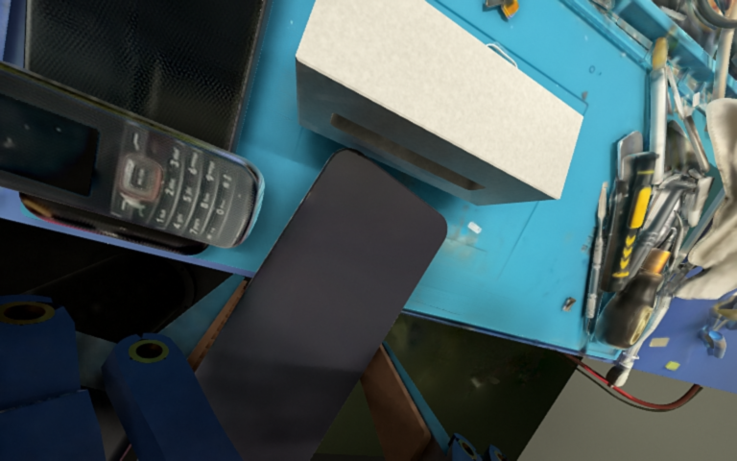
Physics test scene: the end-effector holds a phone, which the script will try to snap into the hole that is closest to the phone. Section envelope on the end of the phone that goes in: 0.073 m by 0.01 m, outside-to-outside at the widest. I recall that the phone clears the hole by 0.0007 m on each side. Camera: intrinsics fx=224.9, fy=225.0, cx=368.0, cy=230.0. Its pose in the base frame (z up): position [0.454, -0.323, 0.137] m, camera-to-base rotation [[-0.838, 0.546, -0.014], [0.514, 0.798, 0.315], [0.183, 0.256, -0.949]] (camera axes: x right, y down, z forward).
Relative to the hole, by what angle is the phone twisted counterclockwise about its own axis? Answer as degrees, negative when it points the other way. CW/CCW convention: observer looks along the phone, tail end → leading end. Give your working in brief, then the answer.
Across its leading end, its midline runs from x=350, y=146 to x=443, y=218
Matched to the hole, that would run from x=349, y=147 to x=445, y=218
So it's rolled about 4° clockwise
=> -4
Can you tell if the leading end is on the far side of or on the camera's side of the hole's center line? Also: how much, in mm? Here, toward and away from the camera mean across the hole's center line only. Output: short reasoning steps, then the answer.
Leading end at x=401, y=185, hole at x=412, y=158
Gap along the axis ≈ 8.2 mm
Pushed straight in, it lands at x=406, y=170
Its miss has a component of 13.6 px away from the camera
Scale that way ≈ 0.82 px/mm
Offset = 13.6 / 0.82 = 16.6 mm
=> 16.6 mm to the far side
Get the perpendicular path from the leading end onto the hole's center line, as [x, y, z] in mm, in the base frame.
[-0.2, -6.1, 15.4]
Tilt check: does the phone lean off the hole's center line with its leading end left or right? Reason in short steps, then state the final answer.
Leading end at x=401, y=185
50 mm back along its center line: x=348, y=270
If it were straight, that would be at x=370, y=280
The difference has a component of 23.6 px left
At about 2.01 px/mm, that's 23.6 / 2.01 = 11.7 mm
Its tail end leans asin(11.7 / 50) = 14° that way, so its leading end points right
=> right
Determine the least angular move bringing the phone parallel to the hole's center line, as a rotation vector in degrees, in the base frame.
[1, -6, 12]
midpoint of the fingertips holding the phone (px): x=307, y=319
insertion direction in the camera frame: [0.32, -0.95, 0.05]
